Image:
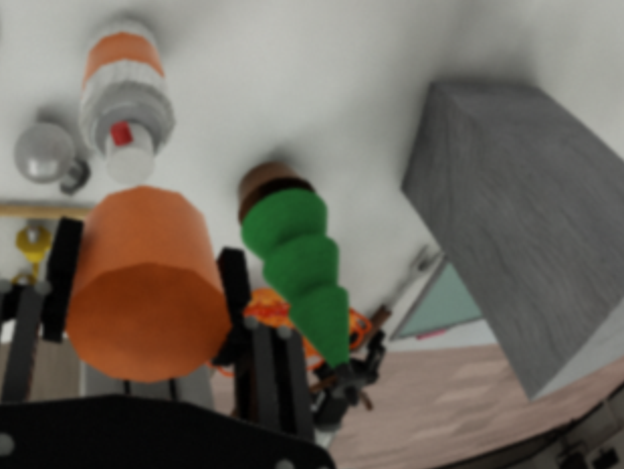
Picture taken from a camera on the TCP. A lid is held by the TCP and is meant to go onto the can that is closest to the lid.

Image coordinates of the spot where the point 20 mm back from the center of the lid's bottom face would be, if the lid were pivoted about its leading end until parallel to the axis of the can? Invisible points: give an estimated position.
[149, 291]
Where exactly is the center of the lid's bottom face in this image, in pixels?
[144, 244]
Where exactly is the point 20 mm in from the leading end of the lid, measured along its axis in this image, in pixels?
[146, 282]
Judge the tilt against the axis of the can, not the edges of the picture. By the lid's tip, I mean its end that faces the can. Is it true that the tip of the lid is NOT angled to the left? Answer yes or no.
yes
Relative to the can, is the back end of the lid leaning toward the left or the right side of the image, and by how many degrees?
Toward the left side, 2 degrees
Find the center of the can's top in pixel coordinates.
[131, 167]
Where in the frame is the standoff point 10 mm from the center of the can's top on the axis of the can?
[132, 182]
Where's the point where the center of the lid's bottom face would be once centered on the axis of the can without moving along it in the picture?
[136, 235]
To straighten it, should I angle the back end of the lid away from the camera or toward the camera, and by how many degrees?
Away from the camera, 11 degrees
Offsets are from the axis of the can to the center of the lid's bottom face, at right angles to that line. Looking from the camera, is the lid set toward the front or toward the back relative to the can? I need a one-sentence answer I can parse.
It is set toward the back.
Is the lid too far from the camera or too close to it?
Too far from the camera, by 4 mm.
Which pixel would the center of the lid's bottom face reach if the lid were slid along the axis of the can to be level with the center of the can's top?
[137, 175]
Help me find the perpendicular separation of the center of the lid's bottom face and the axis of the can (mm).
5
